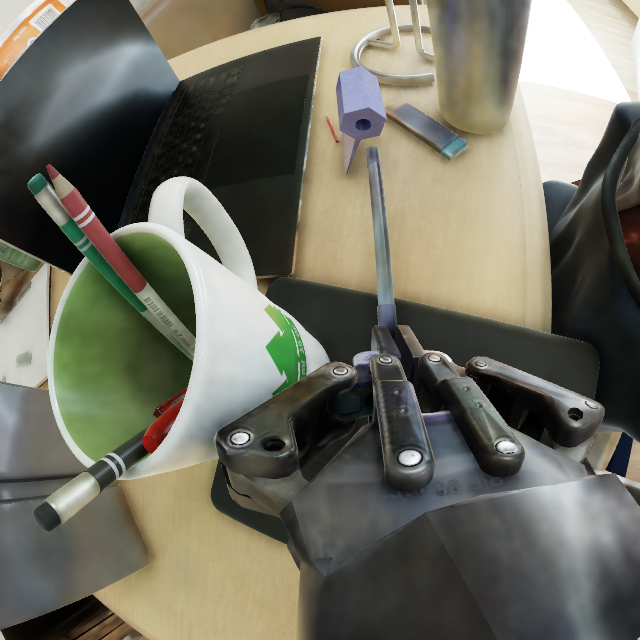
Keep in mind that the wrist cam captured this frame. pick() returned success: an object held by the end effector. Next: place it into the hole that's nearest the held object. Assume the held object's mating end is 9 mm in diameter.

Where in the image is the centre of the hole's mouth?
[363, 124]

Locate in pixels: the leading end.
[372, 149]

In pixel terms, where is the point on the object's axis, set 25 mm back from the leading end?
[375, 177]

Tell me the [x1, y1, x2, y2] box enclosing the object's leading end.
[365, 145, 378, 153]

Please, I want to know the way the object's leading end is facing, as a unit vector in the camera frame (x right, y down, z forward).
[-0.01, -0.98, 0.22]

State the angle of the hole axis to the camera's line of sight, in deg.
43°

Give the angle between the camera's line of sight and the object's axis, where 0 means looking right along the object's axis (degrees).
48°

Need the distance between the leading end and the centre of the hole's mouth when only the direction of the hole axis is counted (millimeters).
23 mm

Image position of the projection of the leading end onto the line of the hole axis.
[366, 147]

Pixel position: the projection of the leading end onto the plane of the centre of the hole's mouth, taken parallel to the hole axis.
[368, 127]

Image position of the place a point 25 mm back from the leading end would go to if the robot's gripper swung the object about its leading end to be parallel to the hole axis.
[376, 177]

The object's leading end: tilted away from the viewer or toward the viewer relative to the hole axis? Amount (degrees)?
Toward, 1°

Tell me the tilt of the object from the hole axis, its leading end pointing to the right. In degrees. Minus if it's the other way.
+1

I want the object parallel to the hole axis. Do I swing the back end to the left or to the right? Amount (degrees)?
Right, 1°

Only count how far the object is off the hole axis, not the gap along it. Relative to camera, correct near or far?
Near

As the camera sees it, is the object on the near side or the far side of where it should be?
the far side
